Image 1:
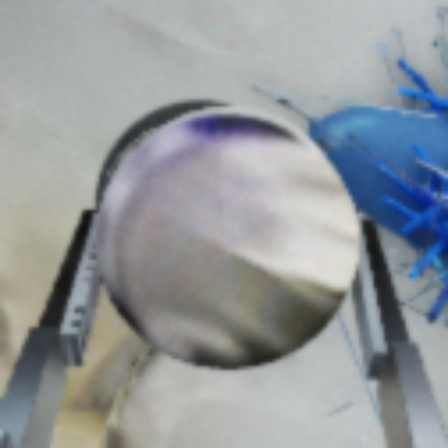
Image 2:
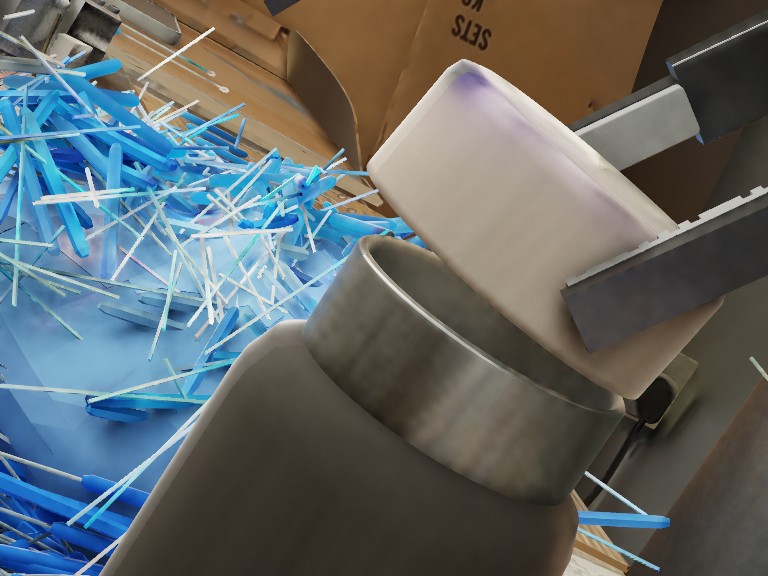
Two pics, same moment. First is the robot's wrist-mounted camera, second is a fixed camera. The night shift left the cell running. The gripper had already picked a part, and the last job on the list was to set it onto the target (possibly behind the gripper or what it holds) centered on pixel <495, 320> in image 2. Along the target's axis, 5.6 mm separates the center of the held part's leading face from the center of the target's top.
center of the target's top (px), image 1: (193, 216)
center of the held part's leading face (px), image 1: (229, 222)
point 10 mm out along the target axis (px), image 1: (190, 220)
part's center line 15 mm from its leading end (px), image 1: (227, 237)
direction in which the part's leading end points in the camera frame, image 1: [0.05, -0.22, 0.97]
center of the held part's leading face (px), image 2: (503, 278)
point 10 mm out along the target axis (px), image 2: (524, 276)
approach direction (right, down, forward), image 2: [-0.53, 0.82, 0.21]
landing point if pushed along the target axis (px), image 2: (487, 302)
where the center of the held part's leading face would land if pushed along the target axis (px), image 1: (229, 220)
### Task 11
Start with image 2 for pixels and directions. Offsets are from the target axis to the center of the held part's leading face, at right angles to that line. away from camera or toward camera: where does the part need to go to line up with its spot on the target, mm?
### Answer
toward camera, 11 mm
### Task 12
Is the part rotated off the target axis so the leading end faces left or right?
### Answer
left
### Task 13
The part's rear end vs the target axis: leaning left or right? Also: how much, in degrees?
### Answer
8 degrees right
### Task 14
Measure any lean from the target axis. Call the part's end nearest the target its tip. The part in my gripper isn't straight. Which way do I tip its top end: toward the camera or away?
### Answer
Toward the camera.
